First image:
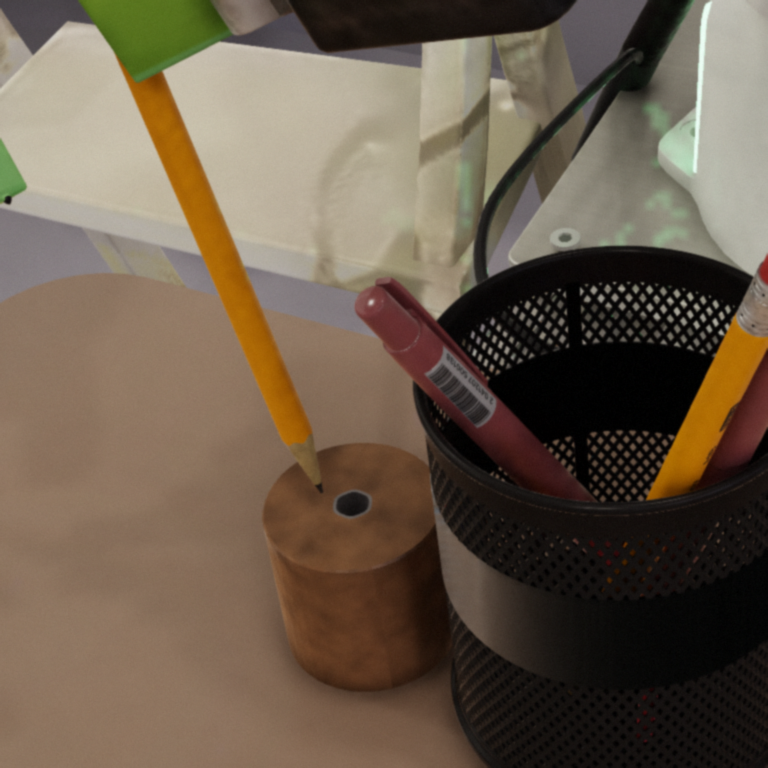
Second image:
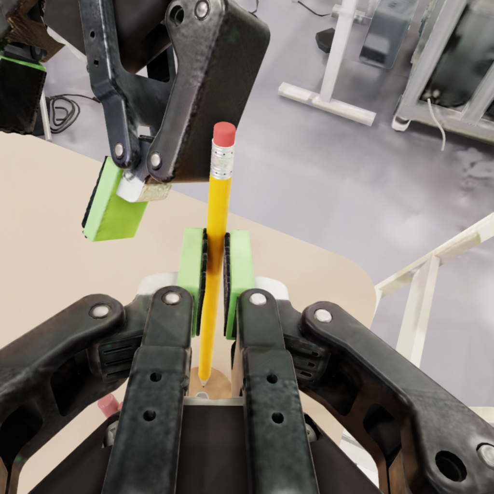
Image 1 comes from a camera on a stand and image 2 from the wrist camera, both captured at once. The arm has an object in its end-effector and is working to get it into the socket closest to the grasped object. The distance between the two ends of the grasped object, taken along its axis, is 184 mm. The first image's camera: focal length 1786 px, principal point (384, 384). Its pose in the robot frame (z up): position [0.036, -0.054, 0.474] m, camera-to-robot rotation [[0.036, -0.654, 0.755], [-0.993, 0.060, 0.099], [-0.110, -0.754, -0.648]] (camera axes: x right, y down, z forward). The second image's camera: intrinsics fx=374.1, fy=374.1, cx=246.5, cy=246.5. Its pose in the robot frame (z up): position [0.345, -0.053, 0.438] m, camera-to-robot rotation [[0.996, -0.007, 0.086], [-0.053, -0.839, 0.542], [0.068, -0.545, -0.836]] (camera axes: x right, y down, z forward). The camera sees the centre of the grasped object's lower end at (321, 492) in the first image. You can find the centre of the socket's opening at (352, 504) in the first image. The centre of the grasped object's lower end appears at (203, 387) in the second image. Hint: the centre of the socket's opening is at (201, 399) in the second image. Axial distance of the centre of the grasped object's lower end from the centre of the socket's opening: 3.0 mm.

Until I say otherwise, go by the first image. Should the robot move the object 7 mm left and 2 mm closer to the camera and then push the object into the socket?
Not yet. That move goes the wrong way. Tilt the object's tail end 10 deg right and 5 deg closer to the camera, pivoting on its bottom. Shift the object 7 mm right and 2 mm closer to the camera. Then guide it straight in.
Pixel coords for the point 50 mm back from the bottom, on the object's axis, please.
(250, 325)
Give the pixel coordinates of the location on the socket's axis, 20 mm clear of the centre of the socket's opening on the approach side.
(341, 441)
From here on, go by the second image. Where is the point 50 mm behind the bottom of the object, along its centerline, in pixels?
(206, 348)
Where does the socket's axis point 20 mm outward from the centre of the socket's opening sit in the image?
(200, 392)
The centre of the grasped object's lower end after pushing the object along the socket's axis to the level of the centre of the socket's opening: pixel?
(203, 388)
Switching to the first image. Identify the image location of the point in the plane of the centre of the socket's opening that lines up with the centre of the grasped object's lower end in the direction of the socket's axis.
(323, 501)
